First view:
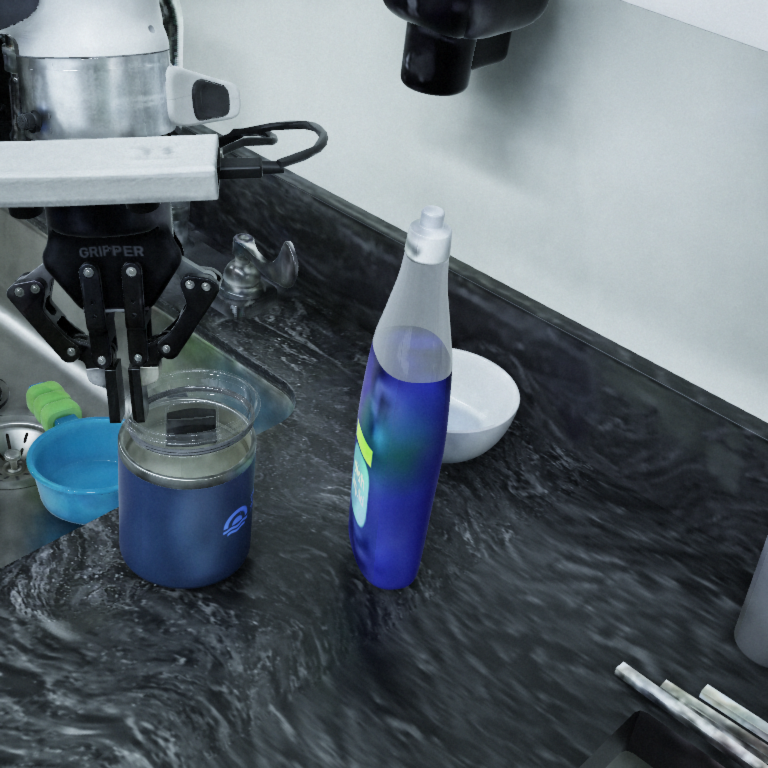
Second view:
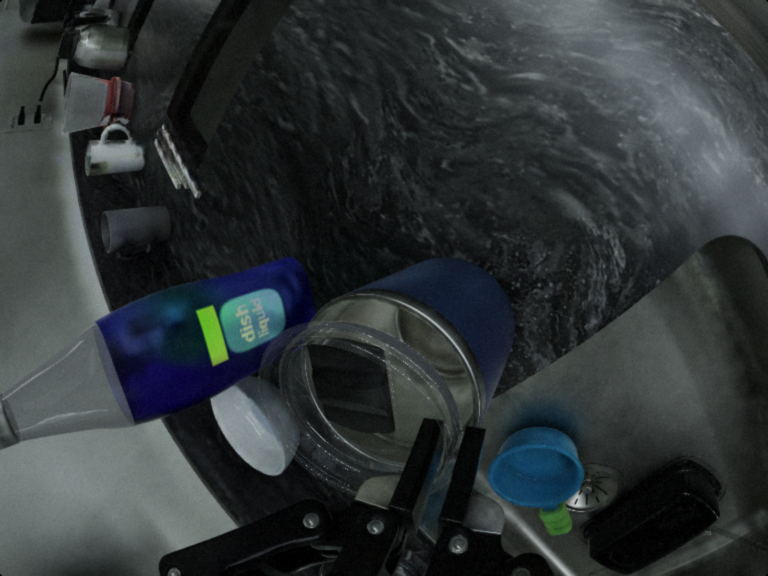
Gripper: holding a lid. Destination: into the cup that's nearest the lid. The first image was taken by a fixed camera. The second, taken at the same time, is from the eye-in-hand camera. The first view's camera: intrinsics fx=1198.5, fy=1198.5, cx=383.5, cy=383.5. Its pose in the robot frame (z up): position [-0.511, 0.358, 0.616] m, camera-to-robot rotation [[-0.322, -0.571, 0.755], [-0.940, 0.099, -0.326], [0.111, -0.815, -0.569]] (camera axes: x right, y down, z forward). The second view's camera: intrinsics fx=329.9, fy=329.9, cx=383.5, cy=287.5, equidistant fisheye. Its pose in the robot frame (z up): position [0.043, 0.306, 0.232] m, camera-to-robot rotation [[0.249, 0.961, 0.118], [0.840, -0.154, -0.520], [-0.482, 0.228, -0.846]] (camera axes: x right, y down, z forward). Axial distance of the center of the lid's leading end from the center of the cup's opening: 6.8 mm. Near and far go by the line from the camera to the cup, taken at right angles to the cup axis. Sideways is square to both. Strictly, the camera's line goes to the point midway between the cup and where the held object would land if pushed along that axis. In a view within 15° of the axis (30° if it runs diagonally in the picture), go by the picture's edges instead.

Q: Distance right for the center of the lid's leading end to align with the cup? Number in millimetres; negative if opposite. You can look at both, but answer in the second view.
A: 0.1
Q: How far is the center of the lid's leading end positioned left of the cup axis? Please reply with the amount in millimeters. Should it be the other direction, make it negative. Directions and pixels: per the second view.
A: 0.1
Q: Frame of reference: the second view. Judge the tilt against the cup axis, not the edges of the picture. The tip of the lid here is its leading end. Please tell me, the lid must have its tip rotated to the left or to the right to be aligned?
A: To the right.
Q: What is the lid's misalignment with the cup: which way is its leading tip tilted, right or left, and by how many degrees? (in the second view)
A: Left, 8 degrees
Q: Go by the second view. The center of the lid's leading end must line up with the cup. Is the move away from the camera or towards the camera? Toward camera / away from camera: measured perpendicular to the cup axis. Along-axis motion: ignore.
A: Towards
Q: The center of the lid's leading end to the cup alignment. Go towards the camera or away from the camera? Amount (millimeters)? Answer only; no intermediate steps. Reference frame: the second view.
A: 4.1 mm towards
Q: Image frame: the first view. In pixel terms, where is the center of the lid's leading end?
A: (192, 425)
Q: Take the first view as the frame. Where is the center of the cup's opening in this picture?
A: (187, 436)
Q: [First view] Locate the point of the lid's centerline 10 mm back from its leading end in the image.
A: (191, 412)
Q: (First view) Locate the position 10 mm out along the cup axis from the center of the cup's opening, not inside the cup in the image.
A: (188, 424)
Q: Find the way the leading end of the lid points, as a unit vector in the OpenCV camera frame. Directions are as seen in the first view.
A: [0.00, 0.86, 0.50]
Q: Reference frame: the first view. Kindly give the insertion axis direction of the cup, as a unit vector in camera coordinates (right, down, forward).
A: [-0.11, 0.82, 0.57]
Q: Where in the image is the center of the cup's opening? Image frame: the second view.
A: (378, 394)
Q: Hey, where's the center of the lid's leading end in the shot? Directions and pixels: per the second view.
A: (365, 406)
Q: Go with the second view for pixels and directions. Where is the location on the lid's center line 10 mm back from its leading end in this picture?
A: (354, 420)
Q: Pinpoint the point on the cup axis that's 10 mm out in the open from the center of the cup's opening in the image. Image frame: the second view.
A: (366, 405)
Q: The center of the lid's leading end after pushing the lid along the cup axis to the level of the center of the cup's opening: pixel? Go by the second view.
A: (373, 398)
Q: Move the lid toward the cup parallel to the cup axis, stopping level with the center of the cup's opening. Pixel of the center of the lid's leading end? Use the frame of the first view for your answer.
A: (192, 433)
